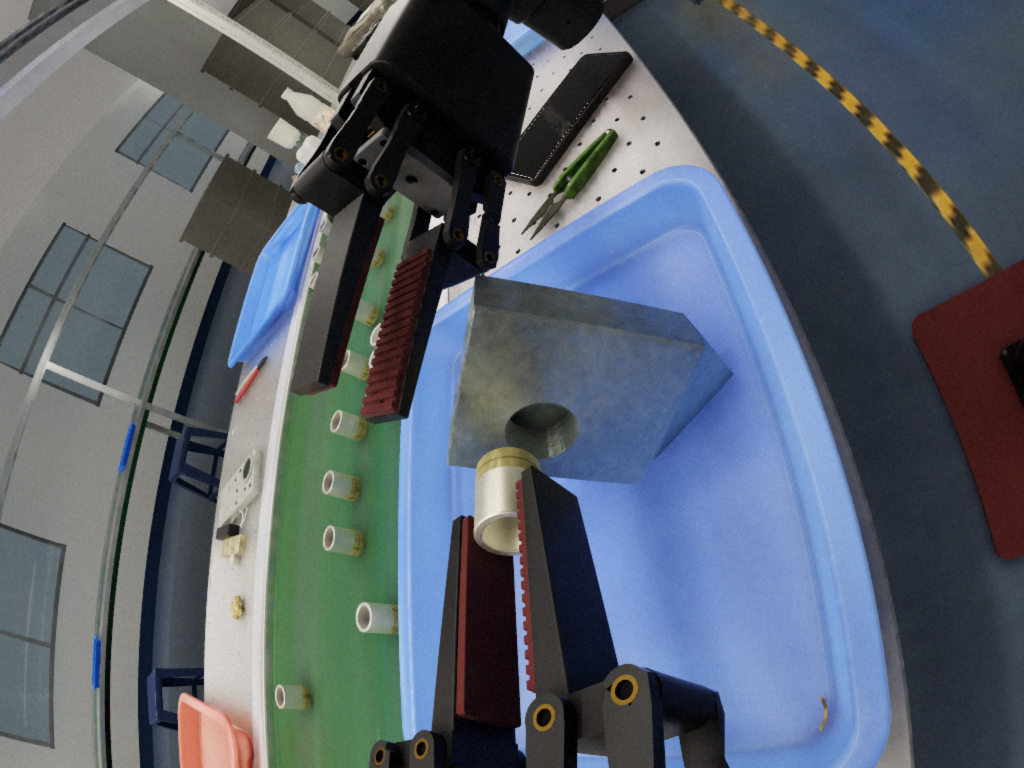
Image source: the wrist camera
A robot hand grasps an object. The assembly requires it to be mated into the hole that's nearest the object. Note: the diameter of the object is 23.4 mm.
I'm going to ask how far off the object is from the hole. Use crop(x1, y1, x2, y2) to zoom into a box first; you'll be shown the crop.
crop(400, 380, 620, 600)
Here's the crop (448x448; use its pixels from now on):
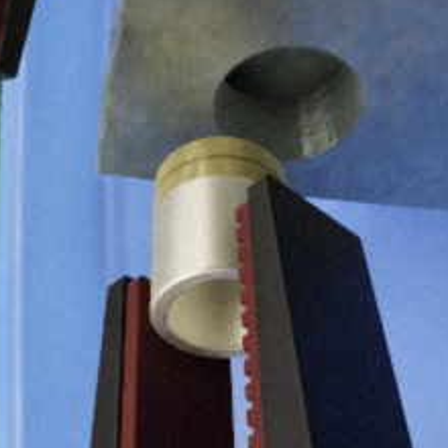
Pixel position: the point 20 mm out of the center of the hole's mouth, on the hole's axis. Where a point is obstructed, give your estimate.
(299, 182)
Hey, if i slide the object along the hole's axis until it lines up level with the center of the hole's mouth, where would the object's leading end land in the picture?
(217, 134)
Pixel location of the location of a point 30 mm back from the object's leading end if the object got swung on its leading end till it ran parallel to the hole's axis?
(227, 318)
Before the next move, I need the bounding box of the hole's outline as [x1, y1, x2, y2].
[212, 45, 363, 160]
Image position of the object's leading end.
(220, 184)
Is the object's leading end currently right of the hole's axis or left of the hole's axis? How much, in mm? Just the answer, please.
Left, 14 mm
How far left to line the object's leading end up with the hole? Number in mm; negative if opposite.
-14
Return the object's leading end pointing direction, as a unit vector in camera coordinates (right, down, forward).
[-0.03, -0.56, 0.83]
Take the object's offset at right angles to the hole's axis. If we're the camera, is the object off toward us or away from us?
away from us
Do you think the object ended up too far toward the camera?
No
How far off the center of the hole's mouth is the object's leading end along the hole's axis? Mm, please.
13 mm
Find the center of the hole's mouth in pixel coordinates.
(288, 106)
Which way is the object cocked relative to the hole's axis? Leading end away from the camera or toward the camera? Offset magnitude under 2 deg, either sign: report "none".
none
